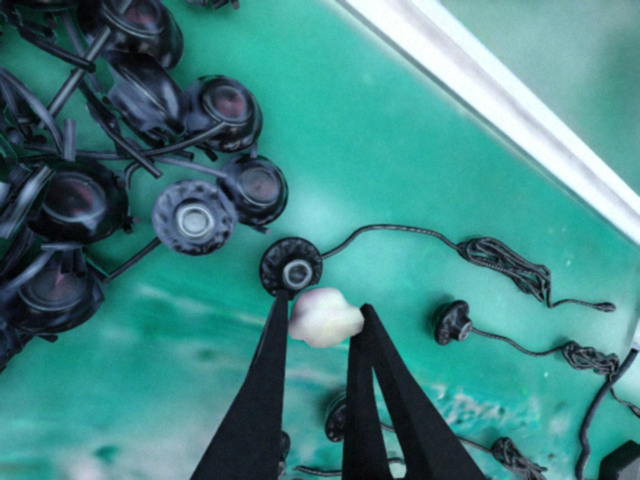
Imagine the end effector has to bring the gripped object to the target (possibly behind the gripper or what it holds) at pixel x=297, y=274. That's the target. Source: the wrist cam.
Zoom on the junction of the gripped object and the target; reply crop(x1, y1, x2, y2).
crop(230, 240, 380, 390)
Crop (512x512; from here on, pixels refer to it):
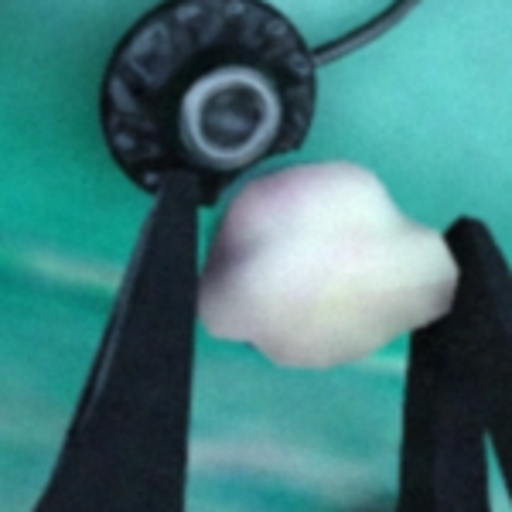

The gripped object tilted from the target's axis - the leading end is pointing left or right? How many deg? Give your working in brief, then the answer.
Leading end at (301, 240)
10 mm back along its center line: (314, 278)
If it were straight, that would be at (331, 272)
The difference has a component of 15.8 px left
At about 7.81 px/mm, that's 15.8 / 7.81 = 2.0 mm
Its back end leans asin(2.0 / 10) = 12° that way, so its leading end points right
Final answer: 12° right

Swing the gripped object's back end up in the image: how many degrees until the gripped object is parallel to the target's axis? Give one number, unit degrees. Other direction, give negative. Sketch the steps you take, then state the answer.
Leading end at (301, 240)
10 mm back along its center line: (314, 278)
If it were straight, that would be at (331, 272)
The difference has a component of 4.1 px down in the image
At about 7.73 px/mm, that's 4.1 / 7.73 = 0.5 mm
Its back end leans asin(0.5 / 10) = 3° that way, so its leading end points up in the image
Final answer: 3

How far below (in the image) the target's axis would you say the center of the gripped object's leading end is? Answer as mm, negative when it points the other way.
2.3

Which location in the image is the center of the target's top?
(231, 118)

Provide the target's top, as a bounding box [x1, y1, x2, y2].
[179, 65, 282, 170]

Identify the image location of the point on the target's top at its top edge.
(230, 65)

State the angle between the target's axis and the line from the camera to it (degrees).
24

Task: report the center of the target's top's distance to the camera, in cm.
18.2 cm

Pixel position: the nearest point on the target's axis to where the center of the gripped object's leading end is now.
(337, 218)

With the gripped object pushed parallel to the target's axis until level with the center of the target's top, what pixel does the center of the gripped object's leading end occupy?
(203, 134)

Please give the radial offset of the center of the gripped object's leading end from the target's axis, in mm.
5.5

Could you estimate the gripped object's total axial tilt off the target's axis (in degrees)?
12
